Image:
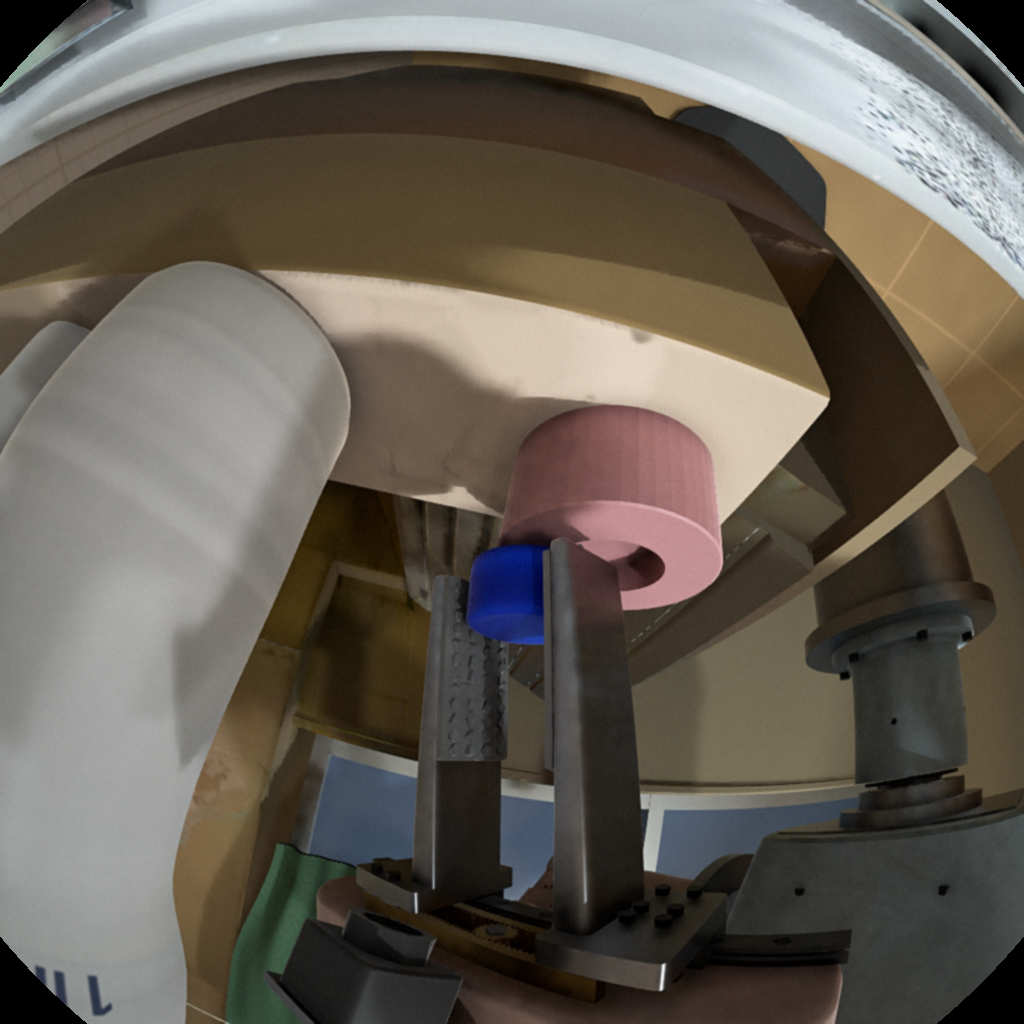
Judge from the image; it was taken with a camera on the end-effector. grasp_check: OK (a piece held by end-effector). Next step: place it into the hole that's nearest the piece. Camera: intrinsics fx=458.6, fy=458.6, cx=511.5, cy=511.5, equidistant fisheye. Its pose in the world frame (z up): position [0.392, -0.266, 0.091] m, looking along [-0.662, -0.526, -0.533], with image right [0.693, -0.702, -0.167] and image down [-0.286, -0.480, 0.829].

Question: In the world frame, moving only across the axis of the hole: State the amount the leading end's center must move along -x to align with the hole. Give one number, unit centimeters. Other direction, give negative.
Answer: -1.4
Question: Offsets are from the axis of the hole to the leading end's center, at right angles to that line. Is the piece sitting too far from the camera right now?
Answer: No
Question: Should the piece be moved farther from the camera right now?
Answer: Yes
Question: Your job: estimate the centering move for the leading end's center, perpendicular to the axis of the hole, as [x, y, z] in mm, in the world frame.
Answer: [14.1, -17.4, 0.0]
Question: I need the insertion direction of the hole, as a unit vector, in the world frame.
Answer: [0.00, 0.00, -1.00]
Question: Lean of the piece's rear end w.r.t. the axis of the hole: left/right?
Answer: right
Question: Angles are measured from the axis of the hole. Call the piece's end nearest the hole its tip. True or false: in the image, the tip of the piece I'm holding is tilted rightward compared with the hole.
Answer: False
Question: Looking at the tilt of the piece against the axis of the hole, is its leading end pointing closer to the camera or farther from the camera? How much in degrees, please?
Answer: closer, 1°
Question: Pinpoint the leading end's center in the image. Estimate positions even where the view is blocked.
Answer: (528, 571)
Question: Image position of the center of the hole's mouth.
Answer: (609, 568)
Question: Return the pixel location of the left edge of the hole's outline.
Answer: (553, 562)
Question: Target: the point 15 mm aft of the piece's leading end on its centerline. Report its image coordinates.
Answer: (525, 623)
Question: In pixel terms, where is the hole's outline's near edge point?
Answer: (616, 540)
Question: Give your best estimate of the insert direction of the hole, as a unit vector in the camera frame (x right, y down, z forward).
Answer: [0.17, -0.83, 0.53]
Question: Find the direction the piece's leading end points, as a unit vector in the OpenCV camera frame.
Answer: [0.07, -0.85, 0.52]
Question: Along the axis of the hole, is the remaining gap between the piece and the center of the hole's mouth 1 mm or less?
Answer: no
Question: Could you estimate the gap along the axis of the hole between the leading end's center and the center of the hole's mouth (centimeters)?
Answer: 0.5 cm
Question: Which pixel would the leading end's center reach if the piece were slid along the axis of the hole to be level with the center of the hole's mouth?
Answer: (531, 553)
